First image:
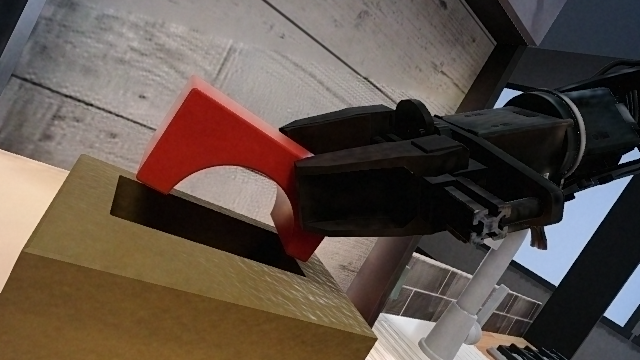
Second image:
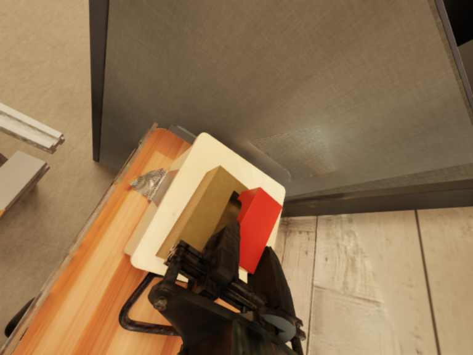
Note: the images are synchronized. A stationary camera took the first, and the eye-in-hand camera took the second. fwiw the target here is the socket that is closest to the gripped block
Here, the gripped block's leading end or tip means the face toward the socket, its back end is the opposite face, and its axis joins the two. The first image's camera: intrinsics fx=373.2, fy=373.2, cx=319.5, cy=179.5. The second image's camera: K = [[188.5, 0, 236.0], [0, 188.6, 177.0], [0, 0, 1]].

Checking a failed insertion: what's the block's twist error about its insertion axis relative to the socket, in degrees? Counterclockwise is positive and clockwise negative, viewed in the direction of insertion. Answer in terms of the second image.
-3°
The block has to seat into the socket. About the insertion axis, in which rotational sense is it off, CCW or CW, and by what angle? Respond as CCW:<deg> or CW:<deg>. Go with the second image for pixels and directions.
CW:3
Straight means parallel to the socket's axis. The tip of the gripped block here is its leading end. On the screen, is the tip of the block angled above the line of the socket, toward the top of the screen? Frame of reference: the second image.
Yes
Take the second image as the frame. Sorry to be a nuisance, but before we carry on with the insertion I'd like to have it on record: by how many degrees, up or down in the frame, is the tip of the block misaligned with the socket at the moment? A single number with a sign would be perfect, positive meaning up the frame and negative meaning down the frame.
+2°
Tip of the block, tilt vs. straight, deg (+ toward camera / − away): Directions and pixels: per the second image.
-6°
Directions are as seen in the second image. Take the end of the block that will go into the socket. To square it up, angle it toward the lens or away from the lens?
Toward the lens
